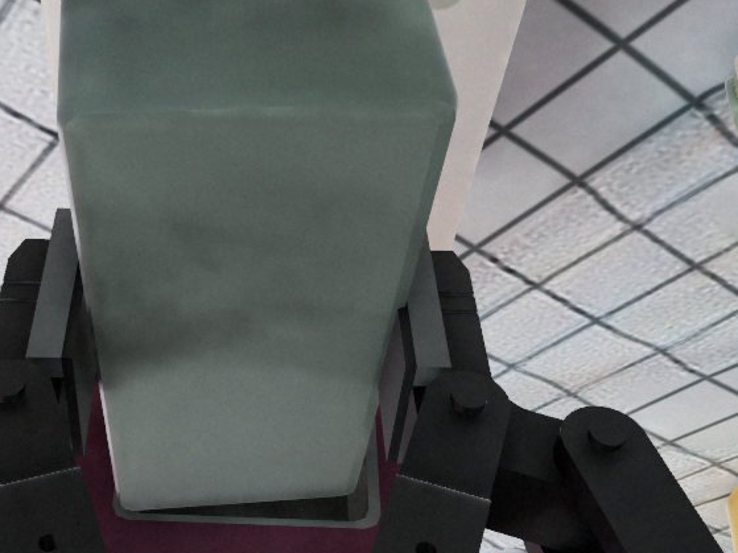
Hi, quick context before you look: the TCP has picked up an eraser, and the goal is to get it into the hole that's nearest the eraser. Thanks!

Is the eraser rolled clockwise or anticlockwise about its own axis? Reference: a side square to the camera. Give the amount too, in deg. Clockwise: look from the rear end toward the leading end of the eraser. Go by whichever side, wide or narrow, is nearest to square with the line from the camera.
Anticlockwise, 7°
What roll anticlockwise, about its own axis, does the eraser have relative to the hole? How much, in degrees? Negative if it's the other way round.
7
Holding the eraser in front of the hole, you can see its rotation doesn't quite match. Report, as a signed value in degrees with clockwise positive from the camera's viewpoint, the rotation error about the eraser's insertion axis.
-7 degrees
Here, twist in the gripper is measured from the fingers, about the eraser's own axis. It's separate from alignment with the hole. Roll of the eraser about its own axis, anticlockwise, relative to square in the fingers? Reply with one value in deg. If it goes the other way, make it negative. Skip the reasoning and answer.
6
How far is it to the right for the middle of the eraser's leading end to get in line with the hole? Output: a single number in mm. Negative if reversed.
3.4
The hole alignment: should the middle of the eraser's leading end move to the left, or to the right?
Right
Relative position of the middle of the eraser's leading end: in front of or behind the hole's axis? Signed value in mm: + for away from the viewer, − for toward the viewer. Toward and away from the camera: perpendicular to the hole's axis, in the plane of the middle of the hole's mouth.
1.2
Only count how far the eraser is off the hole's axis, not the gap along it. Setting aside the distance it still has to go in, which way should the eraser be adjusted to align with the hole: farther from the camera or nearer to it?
Nearer
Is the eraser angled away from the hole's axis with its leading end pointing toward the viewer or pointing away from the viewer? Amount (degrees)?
0°
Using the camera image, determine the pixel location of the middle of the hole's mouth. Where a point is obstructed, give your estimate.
[249, 448]
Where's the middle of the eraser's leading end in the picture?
[233, 441]
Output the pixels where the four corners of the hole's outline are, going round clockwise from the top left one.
[136, 380], [365, 389], [369, 522], [124, 512]
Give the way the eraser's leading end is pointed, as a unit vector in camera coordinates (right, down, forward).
[-0.04, 0.52, 0.86]
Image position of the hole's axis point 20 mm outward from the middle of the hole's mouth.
[252, 401]
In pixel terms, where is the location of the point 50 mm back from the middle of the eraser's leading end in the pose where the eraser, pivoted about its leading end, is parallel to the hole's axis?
[239, 304]
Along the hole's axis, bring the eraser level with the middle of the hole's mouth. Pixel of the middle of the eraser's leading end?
[233, 442]
